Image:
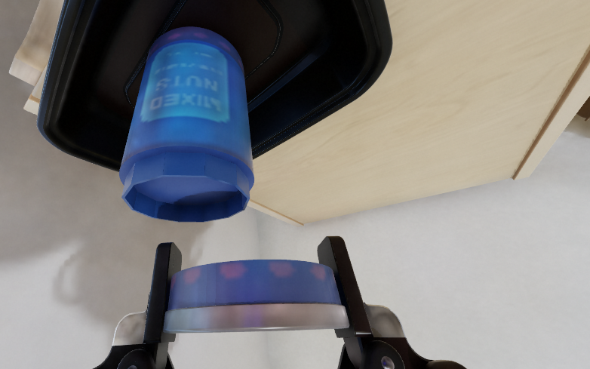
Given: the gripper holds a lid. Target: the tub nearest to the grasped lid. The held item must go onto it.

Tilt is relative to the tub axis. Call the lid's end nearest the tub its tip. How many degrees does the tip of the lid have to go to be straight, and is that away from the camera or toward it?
5.4°, toward the camera
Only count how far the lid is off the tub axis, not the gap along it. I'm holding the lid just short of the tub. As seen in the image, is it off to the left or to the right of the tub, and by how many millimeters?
To the right, 31 mm
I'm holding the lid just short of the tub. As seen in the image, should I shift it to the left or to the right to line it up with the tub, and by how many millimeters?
To the left, 31 mm
